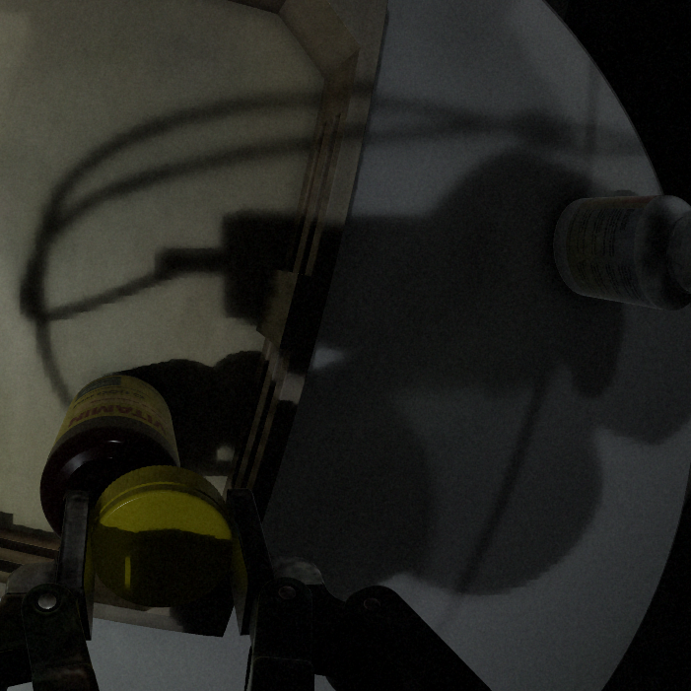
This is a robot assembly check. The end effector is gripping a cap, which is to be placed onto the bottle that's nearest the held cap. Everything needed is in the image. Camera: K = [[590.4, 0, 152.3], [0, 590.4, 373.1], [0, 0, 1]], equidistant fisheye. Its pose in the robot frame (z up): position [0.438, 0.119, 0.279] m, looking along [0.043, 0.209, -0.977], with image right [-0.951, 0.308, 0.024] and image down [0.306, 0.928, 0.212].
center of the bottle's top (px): (108, 522)
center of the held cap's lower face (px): (160, 526)
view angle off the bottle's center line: 27°
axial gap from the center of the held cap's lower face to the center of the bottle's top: 14.6 mm
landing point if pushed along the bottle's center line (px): (158, 505)

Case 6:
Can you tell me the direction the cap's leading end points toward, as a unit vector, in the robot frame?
[-0.03, -0.08, -1.00]

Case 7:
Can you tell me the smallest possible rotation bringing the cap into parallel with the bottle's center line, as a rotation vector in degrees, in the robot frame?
[5, -1, 0]

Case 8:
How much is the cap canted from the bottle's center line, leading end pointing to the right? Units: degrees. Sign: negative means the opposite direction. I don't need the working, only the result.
0

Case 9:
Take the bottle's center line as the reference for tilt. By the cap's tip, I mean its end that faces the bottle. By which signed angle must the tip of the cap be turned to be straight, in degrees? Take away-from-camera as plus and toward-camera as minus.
+5°

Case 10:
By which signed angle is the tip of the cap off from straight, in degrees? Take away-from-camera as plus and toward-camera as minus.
-5°

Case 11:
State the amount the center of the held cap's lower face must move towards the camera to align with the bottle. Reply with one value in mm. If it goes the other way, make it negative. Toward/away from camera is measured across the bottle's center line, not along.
-6.5

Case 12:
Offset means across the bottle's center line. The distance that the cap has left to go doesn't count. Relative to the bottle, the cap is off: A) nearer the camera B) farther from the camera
A

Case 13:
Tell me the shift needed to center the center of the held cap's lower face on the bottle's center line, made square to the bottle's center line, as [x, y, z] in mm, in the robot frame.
[16.9, 1.0, 0.0]

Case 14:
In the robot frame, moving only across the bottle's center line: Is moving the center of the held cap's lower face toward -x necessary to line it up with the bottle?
no

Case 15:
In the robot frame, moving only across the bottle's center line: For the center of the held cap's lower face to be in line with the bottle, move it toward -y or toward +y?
+y
